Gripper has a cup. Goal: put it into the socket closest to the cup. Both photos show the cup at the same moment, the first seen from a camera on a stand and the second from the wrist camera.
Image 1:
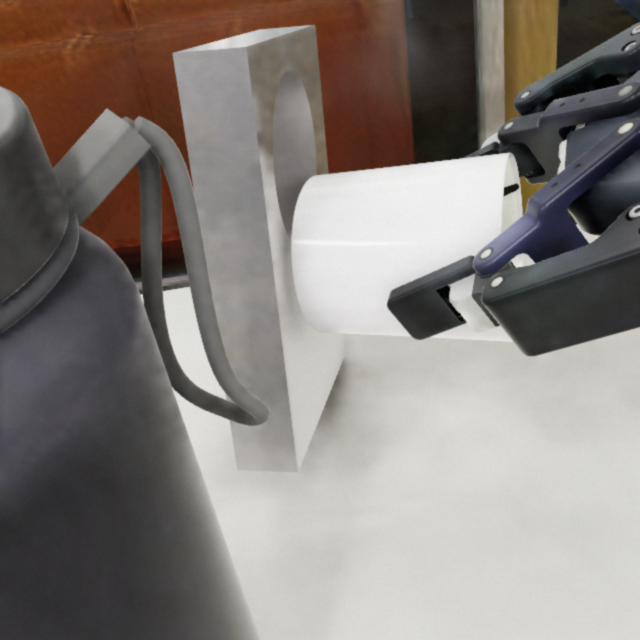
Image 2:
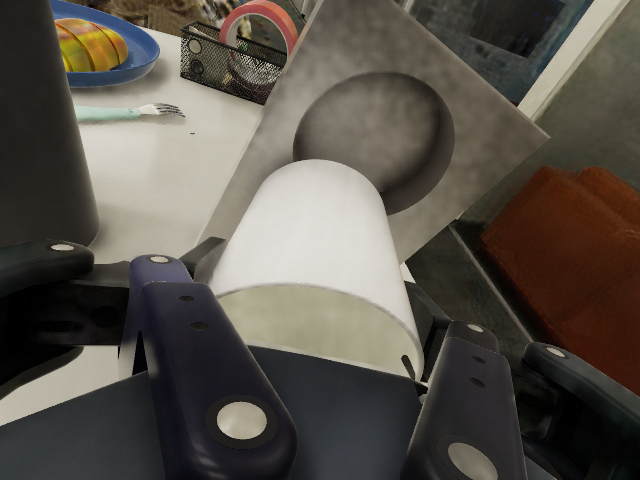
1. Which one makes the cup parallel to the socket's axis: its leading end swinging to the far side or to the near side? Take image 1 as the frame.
Near side
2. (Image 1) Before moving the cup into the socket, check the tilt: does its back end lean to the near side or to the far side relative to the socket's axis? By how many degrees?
Near side, 7°
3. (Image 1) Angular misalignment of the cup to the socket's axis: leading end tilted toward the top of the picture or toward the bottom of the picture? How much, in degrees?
Down, 1°
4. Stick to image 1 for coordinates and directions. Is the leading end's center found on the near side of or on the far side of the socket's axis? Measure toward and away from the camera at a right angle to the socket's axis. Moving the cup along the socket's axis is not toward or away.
Far side
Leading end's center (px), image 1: (319, 254)
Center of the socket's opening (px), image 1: (297, 159)
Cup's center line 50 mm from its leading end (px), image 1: (437, 250)
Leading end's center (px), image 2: (318, 220)
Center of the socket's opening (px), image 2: (372, 157)
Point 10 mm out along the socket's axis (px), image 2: (375, 168)
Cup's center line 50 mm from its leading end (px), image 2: (308, 295)
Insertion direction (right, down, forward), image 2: [0.00, -0.68, 0.73]
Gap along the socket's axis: 6.3 mm
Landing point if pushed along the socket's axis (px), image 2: (318, 213)
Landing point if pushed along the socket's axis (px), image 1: (304, 254)
